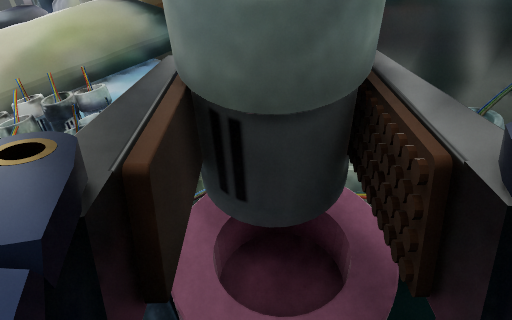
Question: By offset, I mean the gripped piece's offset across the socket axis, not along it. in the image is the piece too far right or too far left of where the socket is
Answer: too far left
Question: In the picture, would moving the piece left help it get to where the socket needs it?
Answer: No
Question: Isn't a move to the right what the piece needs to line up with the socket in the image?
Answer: Yes
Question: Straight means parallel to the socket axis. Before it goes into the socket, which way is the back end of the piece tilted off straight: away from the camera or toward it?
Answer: The back end is tilted 1.8° toward the camera.
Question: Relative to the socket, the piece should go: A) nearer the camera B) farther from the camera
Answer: A
